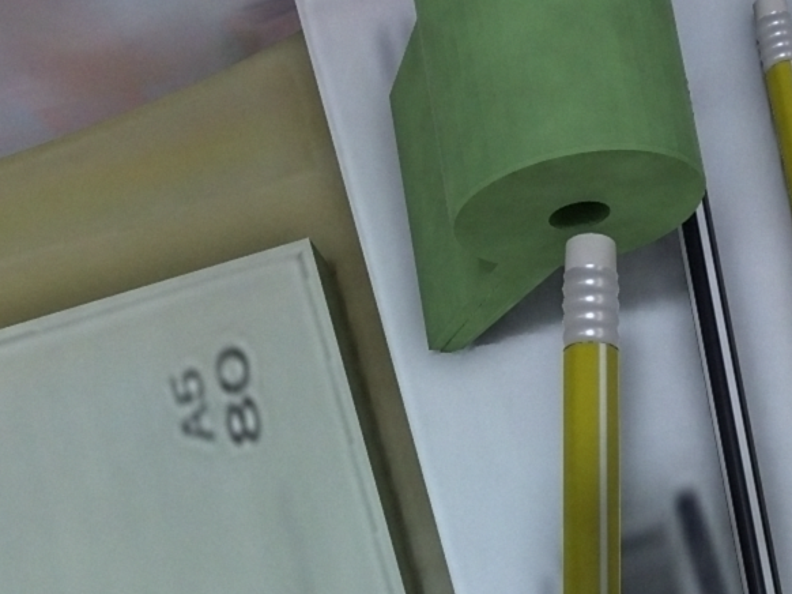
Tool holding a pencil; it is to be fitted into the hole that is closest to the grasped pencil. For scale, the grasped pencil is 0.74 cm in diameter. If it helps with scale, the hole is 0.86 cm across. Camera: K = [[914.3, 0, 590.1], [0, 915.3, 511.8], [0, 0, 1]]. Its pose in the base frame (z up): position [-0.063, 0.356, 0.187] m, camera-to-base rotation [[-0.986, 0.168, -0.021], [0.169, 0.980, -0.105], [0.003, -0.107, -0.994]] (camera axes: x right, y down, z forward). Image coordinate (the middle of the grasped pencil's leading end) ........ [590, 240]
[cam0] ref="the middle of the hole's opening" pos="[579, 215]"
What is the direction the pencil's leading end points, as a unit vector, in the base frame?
[-0.17, -0.98, -0.06]
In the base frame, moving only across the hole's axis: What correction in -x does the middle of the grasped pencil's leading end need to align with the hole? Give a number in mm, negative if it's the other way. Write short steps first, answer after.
Move right ≈ -0.9 mm, along [-1.00, 0.00, 0.07]
Move away from the camera ≈ 4.2 mm, along [-0.07, 0.00, -1.00]
x: -0.9 × -1.0 + 4.2 × -0.07 = 0.6 mm
So: -0.6
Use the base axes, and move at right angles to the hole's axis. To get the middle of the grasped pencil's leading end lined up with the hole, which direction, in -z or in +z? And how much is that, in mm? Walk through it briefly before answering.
Move right ≈ -0.9 mm, along [-1.00, 0.00, 0.07]
Move away from the camera ≈ 4.2 mm, along [-0.07, 0.00, -1.00]
z: -0.9 × 0.07 + 4.2 × -1.0 = -4.3 mm
So: -z, 4.3 mm
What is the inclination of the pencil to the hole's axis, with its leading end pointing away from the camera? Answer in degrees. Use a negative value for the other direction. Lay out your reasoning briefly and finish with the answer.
If it were straight, the pencil would be seen about 68° from end-on
It's seen about 64° from end-on
Its tail end leans 68 - 64 = 4° toward the camera, so its leading end points away from the camera
So: 4
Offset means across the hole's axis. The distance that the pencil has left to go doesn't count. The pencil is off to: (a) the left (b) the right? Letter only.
b
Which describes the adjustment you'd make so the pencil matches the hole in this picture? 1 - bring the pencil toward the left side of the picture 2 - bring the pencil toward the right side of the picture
1
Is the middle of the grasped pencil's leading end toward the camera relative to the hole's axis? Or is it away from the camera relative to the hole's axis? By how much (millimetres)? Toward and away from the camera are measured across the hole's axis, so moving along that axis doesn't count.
toward, 4.2 mm
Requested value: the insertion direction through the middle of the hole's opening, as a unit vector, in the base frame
[0.00, -1.00, 0.00]
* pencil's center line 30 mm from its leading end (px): [591, 462]
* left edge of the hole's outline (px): [548, 221]
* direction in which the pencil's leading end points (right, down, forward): [0.00, -0.99, 0.17]
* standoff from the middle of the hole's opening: 5.5 mm
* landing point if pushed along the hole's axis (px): [583, 201]
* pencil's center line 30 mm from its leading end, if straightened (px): [630, 462]
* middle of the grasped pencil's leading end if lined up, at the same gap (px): [586, 254]
